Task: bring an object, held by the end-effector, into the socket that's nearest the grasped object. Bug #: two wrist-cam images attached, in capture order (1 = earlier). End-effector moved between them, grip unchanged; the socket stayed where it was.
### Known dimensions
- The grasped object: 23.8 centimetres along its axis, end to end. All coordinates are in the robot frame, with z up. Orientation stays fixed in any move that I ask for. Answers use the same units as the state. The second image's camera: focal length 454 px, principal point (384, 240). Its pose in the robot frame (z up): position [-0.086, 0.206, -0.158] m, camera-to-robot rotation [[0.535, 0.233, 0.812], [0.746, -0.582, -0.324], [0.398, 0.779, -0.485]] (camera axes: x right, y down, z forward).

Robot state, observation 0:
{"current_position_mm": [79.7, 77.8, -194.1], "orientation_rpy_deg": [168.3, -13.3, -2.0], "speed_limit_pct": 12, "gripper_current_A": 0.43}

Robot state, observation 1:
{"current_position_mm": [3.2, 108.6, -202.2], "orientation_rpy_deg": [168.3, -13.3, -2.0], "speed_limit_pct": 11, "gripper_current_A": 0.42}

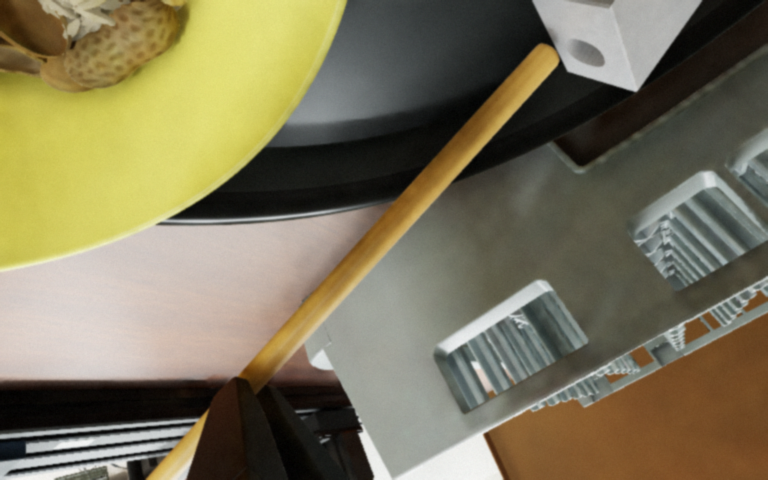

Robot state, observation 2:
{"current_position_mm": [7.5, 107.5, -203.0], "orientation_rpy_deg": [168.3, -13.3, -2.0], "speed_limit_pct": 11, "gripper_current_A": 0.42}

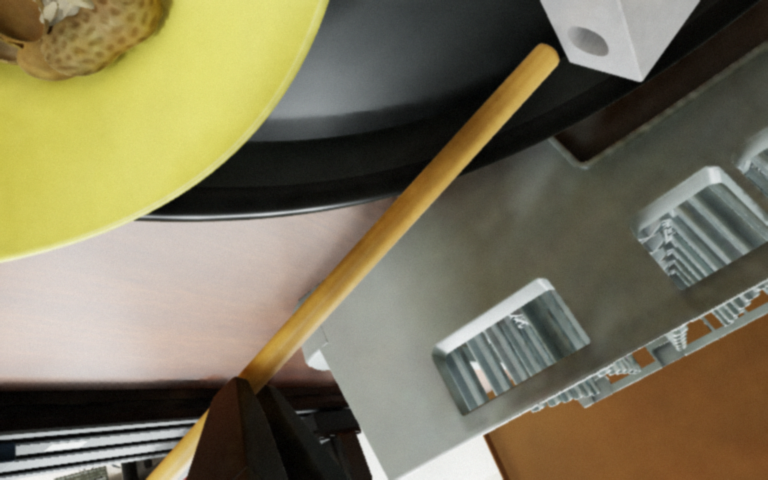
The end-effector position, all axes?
[7.5, 107.5, -203.0]

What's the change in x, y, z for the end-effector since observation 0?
[-72.2, 29.7, -8.9]

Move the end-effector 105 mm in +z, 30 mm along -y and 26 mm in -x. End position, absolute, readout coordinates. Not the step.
[-18.5, 77.5, -98.0]
